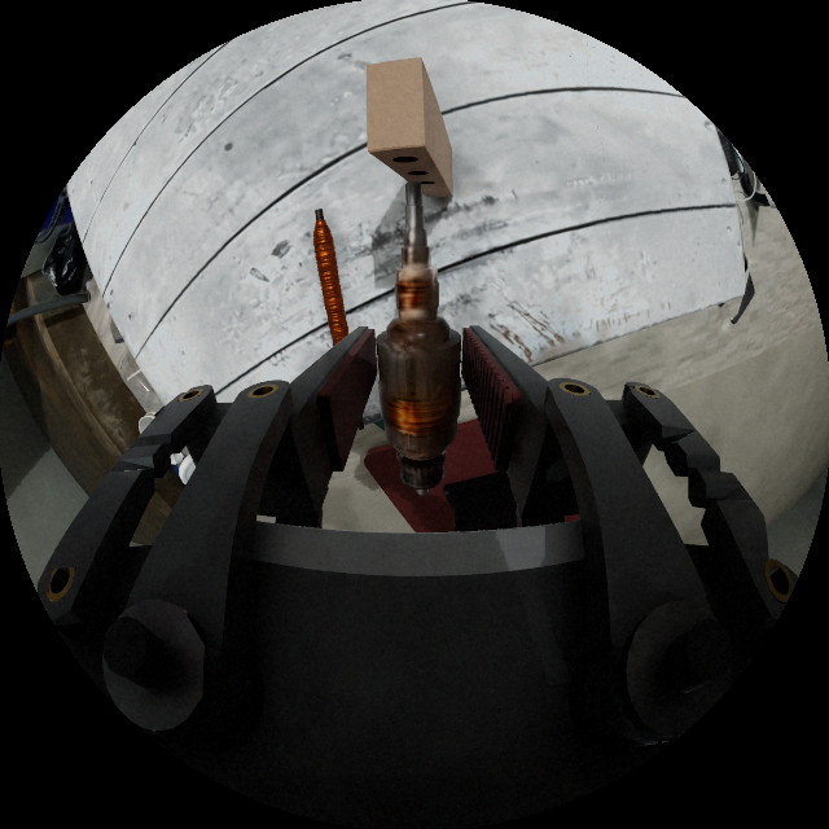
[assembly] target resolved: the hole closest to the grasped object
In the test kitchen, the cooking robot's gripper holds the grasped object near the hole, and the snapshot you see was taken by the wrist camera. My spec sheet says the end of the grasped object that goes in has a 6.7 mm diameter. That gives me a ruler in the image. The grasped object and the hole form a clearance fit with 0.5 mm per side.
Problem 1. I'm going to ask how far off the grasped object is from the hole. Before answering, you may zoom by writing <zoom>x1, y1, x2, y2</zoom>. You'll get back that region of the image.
<zoom>370, 130, 500, 260</zoom>
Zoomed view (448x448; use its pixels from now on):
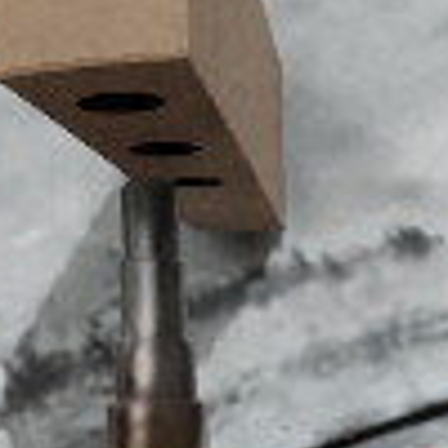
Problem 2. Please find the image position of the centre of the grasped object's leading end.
[148, 183]
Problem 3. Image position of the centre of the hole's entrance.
[164, 149]
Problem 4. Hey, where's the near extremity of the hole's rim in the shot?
[164, 141]
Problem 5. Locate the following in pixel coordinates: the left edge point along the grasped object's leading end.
[119, 184]
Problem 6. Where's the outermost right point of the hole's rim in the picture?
[201, 148]
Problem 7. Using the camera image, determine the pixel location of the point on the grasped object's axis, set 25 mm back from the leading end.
[156, 407]
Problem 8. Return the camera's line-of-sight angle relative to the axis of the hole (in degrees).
77°
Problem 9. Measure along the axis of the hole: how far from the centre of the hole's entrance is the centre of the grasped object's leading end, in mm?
4.9 mm
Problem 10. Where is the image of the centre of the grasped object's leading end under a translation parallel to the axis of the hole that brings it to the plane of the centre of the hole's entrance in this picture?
[147, 140]
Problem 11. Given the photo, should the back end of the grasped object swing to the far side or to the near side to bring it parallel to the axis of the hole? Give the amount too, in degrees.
Far side, 1°
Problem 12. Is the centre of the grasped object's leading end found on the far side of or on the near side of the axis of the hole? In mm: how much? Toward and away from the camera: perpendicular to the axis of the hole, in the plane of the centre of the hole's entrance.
Hard to tell from this view: probably between 12.0 mm to the near side and 1.0 mm to the near side. I'd look again from closer, or from another side.
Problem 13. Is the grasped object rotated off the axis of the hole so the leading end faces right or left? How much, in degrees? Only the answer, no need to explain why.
0°
